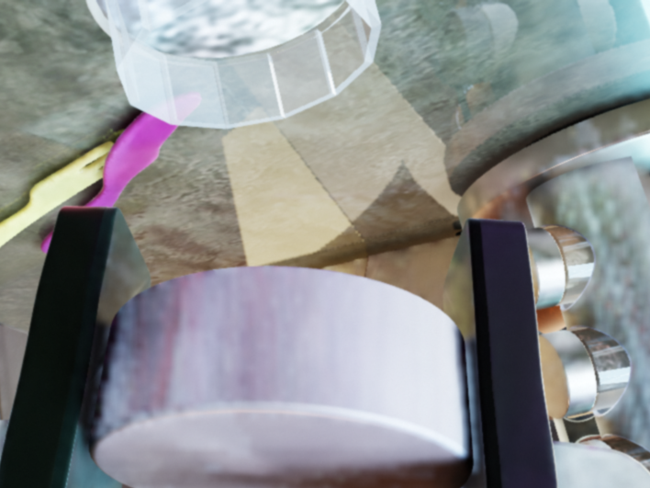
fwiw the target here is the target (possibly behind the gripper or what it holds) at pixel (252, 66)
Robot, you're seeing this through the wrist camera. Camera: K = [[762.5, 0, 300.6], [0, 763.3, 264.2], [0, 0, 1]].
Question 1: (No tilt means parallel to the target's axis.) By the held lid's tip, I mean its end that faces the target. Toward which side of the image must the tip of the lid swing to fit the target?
Left
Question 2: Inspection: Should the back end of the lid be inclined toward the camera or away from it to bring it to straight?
The back end should be inclined 16° away from the camera.
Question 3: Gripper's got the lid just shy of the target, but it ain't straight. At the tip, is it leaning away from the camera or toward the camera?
Away
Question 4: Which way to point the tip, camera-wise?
Toward the camera.
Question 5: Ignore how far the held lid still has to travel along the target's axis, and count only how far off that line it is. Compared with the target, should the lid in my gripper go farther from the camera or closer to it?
It should go farther from the camera.
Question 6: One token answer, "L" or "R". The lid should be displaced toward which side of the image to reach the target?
R
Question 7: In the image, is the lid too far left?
Yes
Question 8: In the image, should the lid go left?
No
